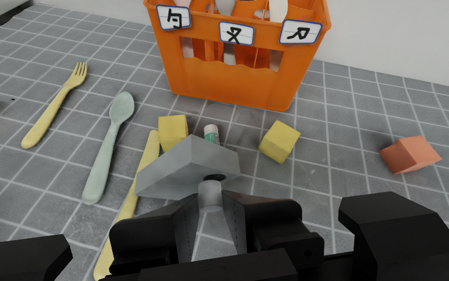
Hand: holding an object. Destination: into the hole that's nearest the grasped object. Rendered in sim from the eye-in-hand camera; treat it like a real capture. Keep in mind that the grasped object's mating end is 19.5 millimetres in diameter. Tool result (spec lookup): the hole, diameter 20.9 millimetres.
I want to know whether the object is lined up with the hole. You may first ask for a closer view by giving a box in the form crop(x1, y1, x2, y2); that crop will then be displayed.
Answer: crop(160, 150, 260, 250)
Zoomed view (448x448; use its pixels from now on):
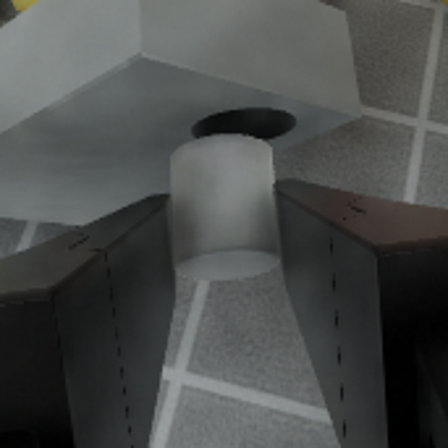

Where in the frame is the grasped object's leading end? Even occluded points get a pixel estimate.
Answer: (221, 154)

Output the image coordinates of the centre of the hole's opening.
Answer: (244, 127)

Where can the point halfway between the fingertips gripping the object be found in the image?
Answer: (230, 204)

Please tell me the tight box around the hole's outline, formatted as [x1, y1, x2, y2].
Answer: [190, 107, 296, 144]

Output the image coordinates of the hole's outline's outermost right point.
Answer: (296, 122)

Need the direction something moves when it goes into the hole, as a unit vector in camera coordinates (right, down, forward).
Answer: [-0.11, -0.86, 0.51]

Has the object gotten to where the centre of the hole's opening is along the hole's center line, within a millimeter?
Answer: No

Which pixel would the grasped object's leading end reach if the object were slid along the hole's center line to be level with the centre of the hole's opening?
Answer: (219, 129)

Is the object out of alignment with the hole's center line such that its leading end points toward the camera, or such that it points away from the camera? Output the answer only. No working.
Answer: Away

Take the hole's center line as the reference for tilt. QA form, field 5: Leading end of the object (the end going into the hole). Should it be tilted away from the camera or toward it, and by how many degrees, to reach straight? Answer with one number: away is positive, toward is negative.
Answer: -6°
